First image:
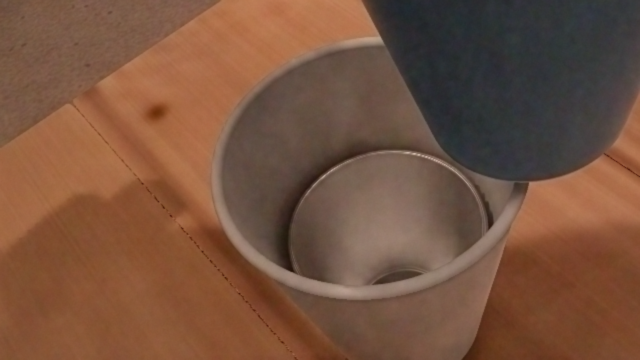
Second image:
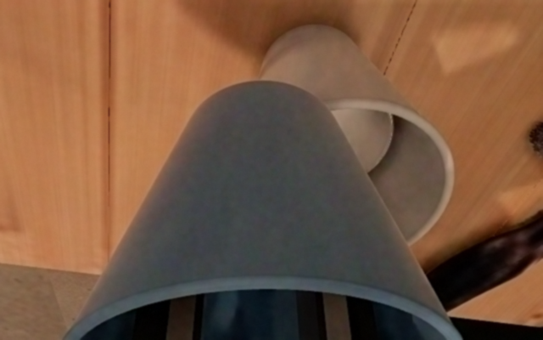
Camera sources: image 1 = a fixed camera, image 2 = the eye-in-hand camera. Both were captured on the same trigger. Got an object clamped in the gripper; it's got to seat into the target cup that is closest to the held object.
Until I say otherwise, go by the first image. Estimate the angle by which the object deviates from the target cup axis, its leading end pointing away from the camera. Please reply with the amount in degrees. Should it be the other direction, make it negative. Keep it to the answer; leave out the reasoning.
-3

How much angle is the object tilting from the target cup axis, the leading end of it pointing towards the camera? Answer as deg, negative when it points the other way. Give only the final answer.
3

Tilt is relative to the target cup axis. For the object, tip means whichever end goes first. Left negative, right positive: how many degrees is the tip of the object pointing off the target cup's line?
2°

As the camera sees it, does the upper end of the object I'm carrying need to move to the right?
Yes

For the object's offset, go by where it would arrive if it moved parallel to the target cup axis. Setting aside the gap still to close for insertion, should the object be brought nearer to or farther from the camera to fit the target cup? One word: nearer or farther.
nearer

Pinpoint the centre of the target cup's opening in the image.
(363, 149)

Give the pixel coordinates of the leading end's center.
(525, 111)

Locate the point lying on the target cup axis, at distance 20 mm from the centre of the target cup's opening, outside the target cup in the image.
(351, 103)

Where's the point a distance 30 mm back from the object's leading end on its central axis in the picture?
(521, 26)

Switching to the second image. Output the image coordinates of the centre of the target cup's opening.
(336, 201)

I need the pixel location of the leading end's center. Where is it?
(262, 141)

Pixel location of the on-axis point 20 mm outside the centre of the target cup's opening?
(344, 240)

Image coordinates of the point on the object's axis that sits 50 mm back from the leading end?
(262, 267)

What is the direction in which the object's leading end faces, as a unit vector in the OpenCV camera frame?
[-0.01, -0.70, 0.72]

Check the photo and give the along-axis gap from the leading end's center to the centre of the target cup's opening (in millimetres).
4.8 mm

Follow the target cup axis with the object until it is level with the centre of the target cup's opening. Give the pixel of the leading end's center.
(262, 133)

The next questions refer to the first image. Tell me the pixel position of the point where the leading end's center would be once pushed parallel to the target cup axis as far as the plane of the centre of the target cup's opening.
(525, 122)

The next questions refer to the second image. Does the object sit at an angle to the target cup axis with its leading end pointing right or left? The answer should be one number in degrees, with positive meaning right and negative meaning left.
1

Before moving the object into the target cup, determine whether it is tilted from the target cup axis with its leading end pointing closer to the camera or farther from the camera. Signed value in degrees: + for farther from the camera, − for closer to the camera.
-3

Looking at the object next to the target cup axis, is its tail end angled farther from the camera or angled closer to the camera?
Farther
